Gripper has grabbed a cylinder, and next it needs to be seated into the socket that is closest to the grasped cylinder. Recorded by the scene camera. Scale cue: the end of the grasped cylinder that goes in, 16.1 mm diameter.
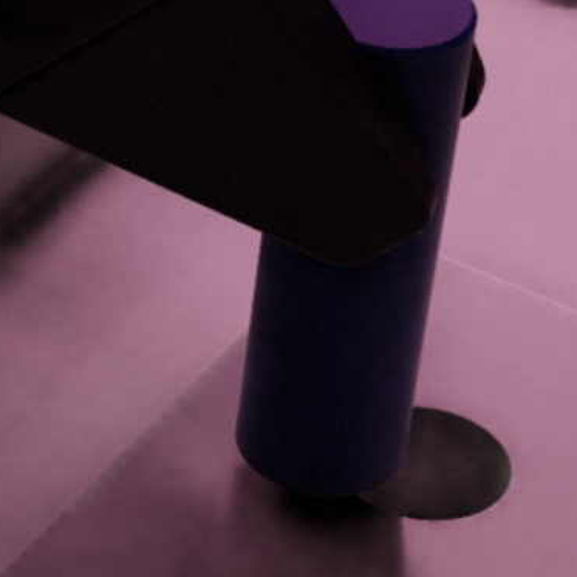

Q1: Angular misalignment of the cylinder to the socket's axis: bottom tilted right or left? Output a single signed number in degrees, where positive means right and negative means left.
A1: -1
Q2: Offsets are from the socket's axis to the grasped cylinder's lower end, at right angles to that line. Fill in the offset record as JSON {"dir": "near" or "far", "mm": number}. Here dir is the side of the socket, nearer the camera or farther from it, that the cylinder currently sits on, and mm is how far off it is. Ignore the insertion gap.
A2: {"dir": "near", "mm": 4.2}
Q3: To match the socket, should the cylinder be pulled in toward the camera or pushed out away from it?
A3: Pushed out
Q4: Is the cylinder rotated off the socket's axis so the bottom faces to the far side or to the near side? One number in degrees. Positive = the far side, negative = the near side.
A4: -1
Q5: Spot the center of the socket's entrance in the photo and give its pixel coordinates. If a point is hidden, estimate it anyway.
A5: [423, 462]
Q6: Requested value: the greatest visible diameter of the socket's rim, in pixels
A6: 176 px
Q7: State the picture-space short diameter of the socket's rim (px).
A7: 109 px
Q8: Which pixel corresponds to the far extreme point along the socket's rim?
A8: [430, 407]
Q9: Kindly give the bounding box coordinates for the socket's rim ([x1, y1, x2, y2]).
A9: [336, 407, 510, 518]
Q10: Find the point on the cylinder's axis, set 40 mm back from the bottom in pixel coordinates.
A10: [375, 91]
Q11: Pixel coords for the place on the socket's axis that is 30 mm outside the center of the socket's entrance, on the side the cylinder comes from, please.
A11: [462, 207]
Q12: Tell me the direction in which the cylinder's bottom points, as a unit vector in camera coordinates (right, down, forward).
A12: [-0.15, 0.77, 0.62]
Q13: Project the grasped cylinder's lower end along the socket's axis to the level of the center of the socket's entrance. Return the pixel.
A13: [315, 475]
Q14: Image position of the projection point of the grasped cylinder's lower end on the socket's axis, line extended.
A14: [428, 433]
